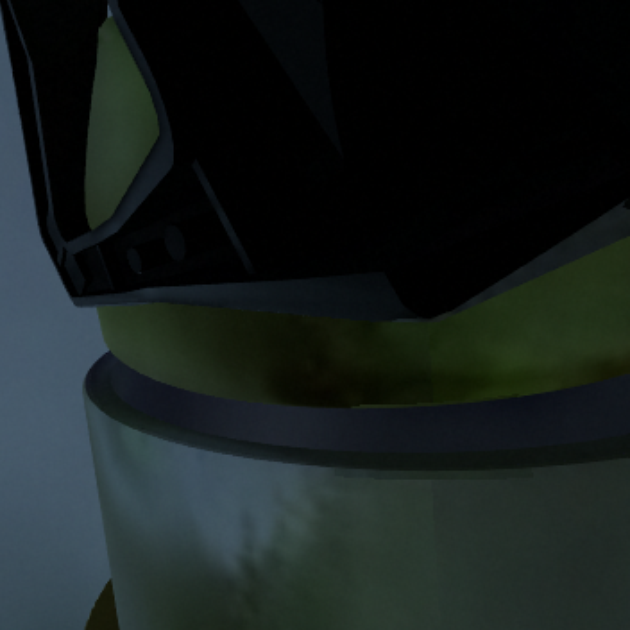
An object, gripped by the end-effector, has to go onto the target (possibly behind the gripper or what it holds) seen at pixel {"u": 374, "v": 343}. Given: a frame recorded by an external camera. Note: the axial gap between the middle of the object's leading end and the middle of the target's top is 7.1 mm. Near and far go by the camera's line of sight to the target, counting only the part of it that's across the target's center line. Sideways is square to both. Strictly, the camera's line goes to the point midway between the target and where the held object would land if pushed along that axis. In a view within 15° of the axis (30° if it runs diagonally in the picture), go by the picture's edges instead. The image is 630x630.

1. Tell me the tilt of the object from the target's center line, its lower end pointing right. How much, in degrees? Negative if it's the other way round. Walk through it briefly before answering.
Lower end at [367, 282]
10 mm back along its center line: [361, 219]
If it were straight, that would be at [362, 217]
The difference has a component of 1.1 px left
At about 7.36 px/mm, that's 1.1 / 7.36 = 0.1 mm
Its tail end leans asin(0.1 / 10) = 1° that way, so its lower end points right
Answer: 1
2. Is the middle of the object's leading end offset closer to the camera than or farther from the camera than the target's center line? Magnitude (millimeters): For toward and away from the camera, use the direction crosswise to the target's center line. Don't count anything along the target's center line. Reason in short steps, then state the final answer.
Lower end at [367, 282], target at [374, 343]
Gap along the axis ≈ 7.1 mm
Pushed straight on, it lands at [371, 327]
Its miss has a component of 16.3 px farther from the camera
Scale that way ≈ 1.65 px/mm
Offset = 16.3 / 1.65 = 9.9 mm
Answer: farther, 9.9 mm
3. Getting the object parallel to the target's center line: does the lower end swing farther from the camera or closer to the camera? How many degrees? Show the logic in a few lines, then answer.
If it were straight, the object would be seen about 80° from end-on
It's seen about 72° from end-on
Its tail end leans 80 - 72 = 8° closer to the camera, so its lower end points farther from the camera
Answer: closer, 8 deg
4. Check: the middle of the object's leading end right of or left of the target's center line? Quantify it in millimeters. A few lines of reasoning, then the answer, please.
Lower end at [367, 282], target at [374, 343]
Gap along the axis ≈ 7.1 mm
Pushed straight on, it lands at [371, 327]
Its miss has a component of 1.9 px left
Scale that way ≈ 7.44 px/mm
Offset = 1.9 / 7.44 = 0.3 mm
Answer: left, 0.3 mm
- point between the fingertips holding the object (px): [288, 181]
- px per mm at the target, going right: 7.8
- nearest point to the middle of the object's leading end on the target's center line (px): [370, 294]
